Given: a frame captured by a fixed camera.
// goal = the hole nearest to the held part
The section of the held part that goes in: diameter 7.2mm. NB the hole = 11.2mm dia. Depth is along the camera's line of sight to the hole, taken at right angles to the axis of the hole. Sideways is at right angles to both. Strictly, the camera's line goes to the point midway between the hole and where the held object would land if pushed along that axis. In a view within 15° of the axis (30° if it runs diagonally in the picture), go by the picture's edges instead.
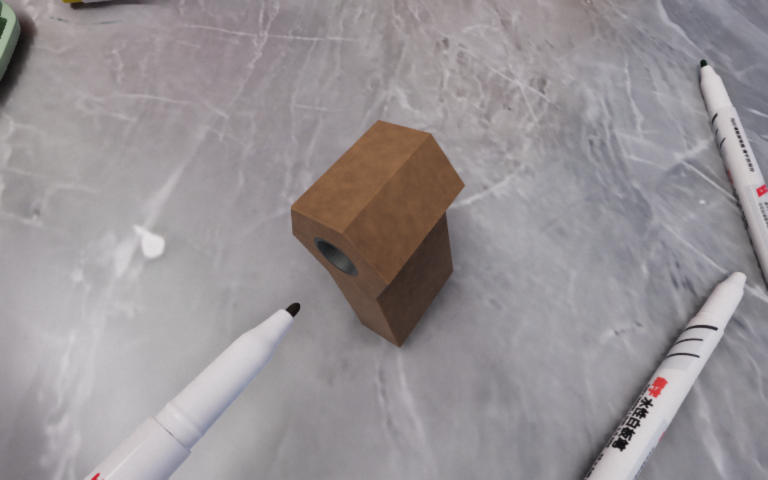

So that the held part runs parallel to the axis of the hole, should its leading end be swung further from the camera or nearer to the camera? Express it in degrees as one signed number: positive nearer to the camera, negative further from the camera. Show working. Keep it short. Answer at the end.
If it were straight, the held part would be seen about 82° from end-on
It's seen about 70° from end-on
Its tail end leans 82 - 70 = 12° nearer to the camera, so its leading end points further from the camera
Answer: 12

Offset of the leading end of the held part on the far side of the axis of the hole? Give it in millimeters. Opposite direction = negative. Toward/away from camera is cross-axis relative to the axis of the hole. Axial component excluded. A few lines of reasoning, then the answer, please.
Leading end at [299, 303], hole at [335, 257]
Gap along the axis ≈ 13.1 mm
Pushed straight in, it lands at [335, 261]
Its miss has a component of 3.1 px further from the camera
Scale that way ≈ 1.16 px/mm
Offset = 3.1 / 1.16 = 2.7 mm
Answer: 2.7

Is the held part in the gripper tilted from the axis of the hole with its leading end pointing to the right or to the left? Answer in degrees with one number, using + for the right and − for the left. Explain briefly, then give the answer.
Leading end at [299, 303]
30 mm back along its center line: [187, 418]
If it were straight, that would be at [197, 421]
The difference has a component of 9.1 px to the left
At about 5.27 px/mm, that's 9.1 / 5.27 = 1.7 mm
Its tail end leans asin(1.7 / 30) = 3° that way, so its leading end points to the right
Answer: 3
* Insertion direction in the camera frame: [0.59, -0.71, 0.39]
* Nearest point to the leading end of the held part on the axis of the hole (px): [297, 300]
